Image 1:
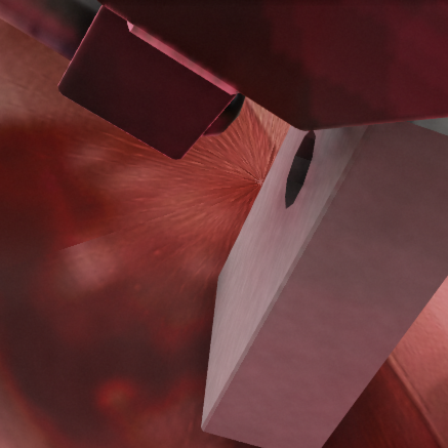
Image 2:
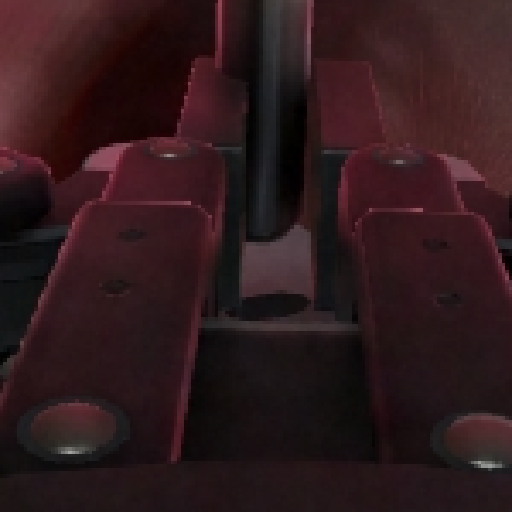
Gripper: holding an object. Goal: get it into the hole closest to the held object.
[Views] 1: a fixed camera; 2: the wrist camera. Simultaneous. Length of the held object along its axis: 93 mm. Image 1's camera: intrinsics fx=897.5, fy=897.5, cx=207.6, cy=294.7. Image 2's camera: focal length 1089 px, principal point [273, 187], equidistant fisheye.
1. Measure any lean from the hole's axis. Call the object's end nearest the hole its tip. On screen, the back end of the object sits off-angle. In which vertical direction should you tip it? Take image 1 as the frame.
Down
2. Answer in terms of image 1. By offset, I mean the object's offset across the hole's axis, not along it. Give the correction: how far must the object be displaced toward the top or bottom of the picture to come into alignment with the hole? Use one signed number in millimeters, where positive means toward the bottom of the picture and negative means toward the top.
+5.3 mm
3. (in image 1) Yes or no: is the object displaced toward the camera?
Yes
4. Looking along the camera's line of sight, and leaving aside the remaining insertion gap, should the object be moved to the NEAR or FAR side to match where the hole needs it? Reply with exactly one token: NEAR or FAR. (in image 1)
FAR
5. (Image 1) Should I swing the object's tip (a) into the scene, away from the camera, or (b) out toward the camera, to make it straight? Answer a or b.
b
